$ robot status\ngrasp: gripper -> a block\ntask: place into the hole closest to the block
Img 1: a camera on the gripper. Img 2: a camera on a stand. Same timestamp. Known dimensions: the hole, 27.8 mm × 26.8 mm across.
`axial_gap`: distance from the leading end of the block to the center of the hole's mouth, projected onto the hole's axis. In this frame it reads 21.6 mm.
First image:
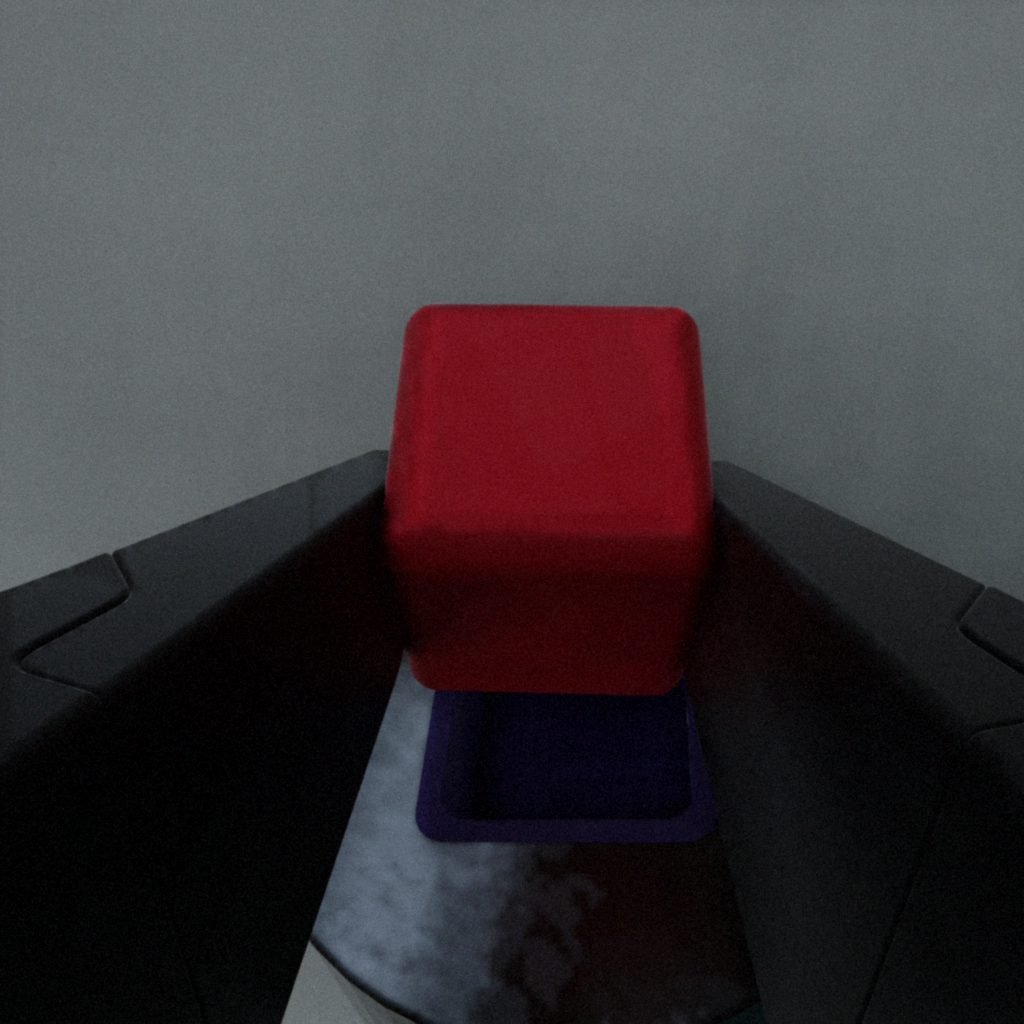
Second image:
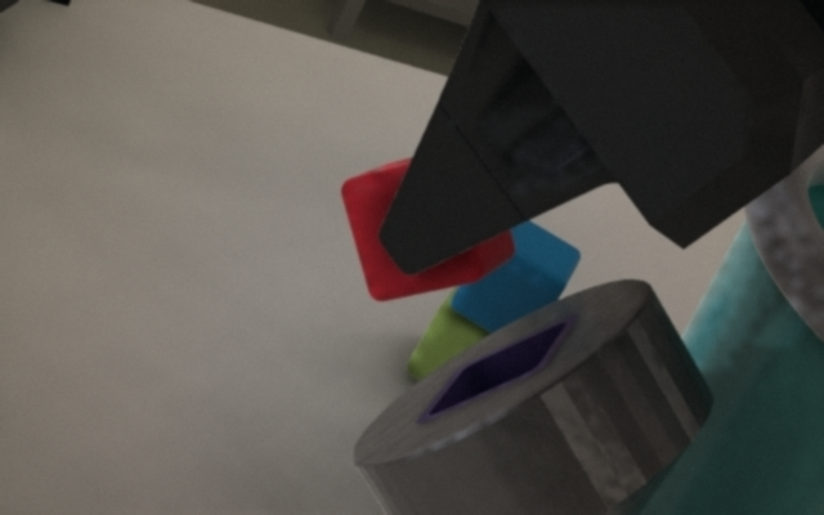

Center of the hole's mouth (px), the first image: (567, 707)
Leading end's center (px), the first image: (547, 578)
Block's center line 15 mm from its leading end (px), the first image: (548, 494)
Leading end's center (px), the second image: (446, 281)
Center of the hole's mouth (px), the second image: (498, 368)
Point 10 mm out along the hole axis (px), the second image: (474, 328)
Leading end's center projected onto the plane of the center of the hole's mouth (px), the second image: (497, 368)
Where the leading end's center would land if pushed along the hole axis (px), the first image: (570, 705)
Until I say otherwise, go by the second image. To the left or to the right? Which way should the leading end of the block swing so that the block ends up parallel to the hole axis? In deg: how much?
Right, 15°
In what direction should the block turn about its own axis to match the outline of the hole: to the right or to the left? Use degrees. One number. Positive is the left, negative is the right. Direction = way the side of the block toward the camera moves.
+1
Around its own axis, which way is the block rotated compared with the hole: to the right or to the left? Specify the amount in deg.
Right, 1°
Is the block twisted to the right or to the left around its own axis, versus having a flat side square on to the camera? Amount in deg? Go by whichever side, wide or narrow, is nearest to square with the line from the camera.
Left, 24°
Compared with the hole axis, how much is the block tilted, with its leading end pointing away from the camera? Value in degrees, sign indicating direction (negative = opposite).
-1
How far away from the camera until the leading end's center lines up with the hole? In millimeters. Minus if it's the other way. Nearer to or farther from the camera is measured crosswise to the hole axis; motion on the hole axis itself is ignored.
-0.3
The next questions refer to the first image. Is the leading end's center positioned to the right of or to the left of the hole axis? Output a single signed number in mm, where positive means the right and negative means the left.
+0.3
